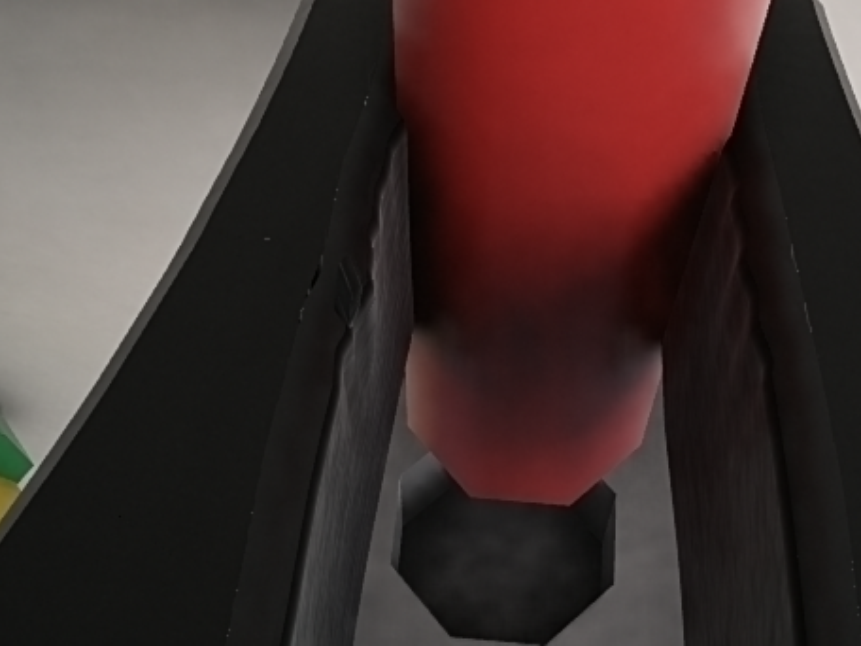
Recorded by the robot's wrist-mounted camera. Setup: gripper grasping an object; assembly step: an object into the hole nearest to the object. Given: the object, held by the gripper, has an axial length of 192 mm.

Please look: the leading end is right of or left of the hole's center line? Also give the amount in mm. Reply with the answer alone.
right, 0.4 mm
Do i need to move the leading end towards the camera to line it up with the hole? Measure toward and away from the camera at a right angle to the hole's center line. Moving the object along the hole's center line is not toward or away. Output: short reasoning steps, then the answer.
Leading end at (525, 395), hole at (504, 528)
Gap along the axis ≈ 22.9 mm
Pushed straight in, it lands at (513, 496)
Its miss has a component of 32.7 px away from the camera
Scale that way ≈ 10.73 px/mm
Offset = 32.7 / 10.73 = 3.0 mm
So: yes
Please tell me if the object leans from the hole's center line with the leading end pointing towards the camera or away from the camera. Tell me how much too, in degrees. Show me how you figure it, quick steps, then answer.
Leading end at (525, 395)
30 mm back along its center line: (549, 199)
If it were straight, that would be at (550, 202)
The difference has a component of 2.5 px away from the camera
At about 13.69 px/mm, that's 2.5 / 13.69 = 0.2 mm
Its tail end leans asin(0.2 / 30) = 0° that way
So: 0°
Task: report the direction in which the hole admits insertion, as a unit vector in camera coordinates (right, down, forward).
[-0.01, 0.56, 0.83]
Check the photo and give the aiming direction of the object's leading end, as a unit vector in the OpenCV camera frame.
[0.00, 0.57, 0.82]
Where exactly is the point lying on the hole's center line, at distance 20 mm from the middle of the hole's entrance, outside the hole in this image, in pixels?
(514, 445)
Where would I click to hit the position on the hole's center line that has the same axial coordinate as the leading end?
(516, 431)
